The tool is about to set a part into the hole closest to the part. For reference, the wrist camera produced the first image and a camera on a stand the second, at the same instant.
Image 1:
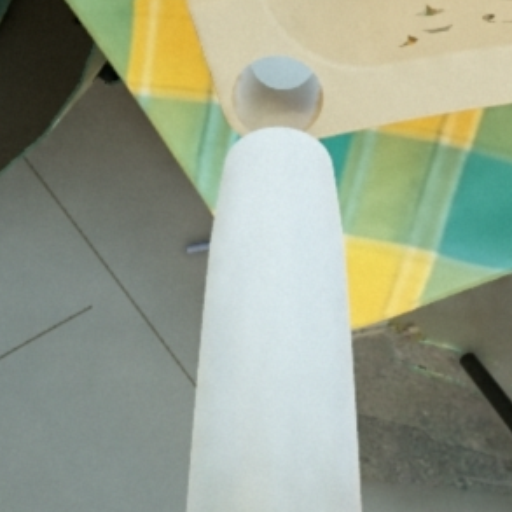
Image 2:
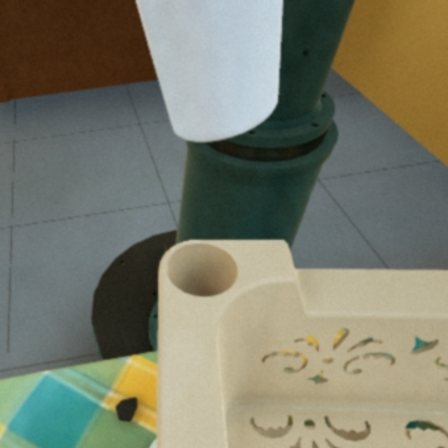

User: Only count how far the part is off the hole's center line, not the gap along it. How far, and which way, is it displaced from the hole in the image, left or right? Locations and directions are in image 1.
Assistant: 2 mm right
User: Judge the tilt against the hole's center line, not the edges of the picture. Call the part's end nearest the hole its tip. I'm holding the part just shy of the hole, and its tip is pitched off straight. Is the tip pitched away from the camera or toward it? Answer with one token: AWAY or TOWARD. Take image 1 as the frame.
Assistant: TOWARD
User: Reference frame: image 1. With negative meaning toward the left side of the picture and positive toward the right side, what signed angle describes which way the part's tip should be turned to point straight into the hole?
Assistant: +4°
